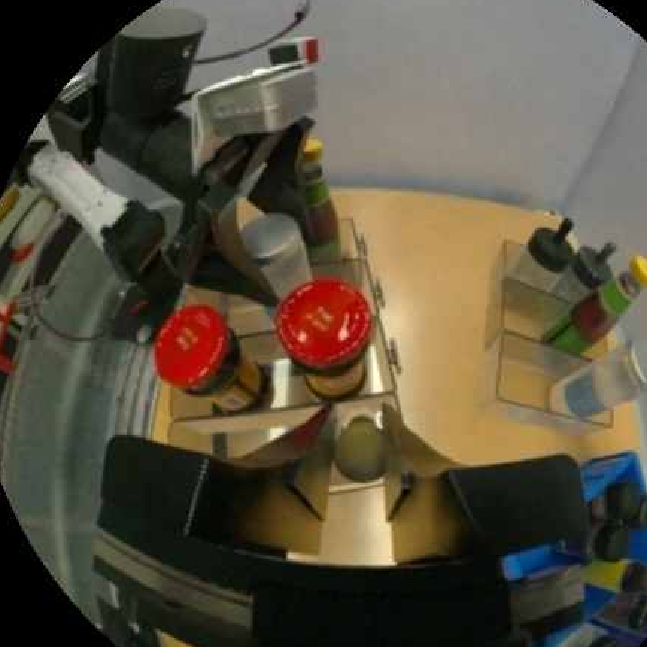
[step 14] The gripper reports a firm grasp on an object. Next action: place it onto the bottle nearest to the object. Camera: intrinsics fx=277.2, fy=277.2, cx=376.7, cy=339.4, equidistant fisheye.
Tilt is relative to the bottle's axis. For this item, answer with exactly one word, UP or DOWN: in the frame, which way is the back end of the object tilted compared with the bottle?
DOWN
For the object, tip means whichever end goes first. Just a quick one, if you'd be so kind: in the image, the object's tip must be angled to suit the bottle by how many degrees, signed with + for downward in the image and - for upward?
+14.2°
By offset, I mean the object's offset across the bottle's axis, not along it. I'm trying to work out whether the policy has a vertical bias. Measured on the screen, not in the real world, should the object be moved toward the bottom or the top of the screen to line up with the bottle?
Top
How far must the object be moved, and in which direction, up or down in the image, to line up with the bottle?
13 mm up
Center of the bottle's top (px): (362, 425)
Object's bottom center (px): (363, 448)
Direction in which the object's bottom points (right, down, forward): [-0.02, 0.21, 0.98]
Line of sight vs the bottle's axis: 8.7°
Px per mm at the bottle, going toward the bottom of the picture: 1.8
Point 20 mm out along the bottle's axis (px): (362, 419)
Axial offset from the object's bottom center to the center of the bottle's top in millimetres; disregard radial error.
Hard to tell from nearly end-on: roughly 0 to 12 mm. A look from the side would settle it.
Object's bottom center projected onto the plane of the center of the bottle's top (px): (363, 449)
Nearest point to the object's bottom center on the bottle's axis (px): (362, 423)
